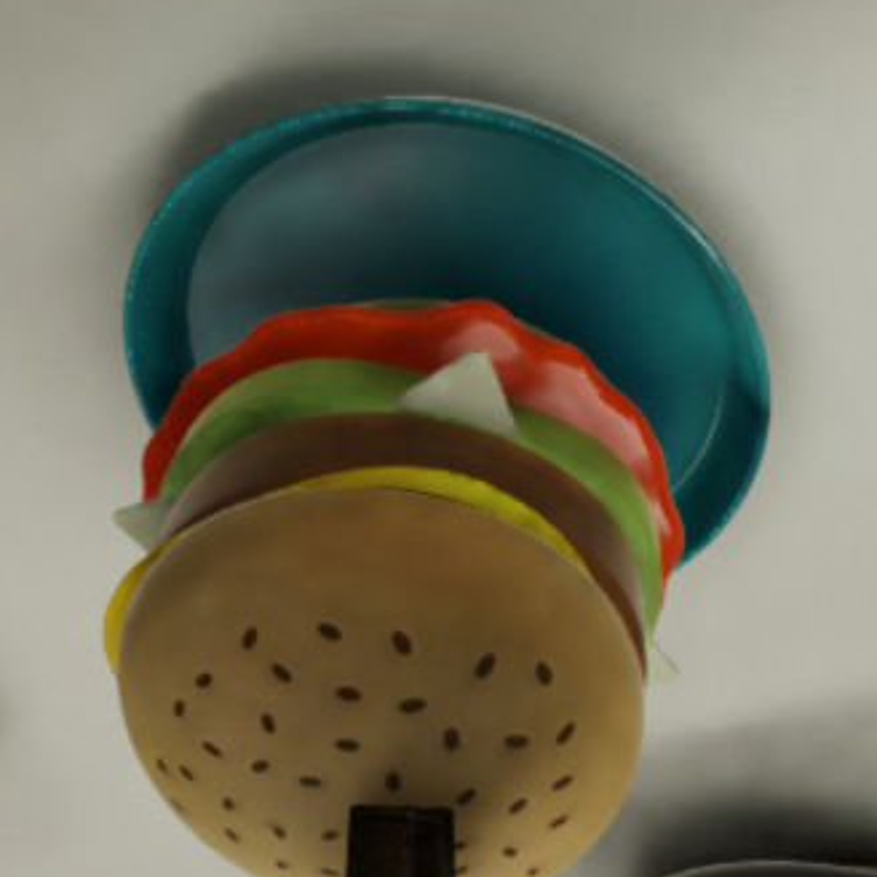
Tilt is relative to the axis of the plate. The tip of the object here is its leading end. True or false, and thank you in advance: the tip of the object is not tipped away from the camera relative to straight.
False
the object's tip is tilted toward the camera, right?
no
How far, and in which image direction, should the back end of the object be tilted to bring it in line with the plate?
3° to the left
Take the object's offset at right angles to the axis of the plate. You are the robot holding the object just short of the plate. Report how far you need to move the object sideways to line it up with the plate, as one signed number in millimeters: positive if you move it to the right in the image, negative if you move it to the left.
-2.2 mm
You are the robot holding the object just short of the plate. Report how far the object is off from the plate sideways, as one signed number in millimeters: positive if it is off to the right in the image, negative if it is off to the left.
+2.2 mm
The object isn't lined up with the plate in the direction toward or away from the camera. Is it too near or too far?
Too far
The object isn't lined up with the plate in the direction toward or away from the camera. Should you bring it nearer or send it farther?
Nearer
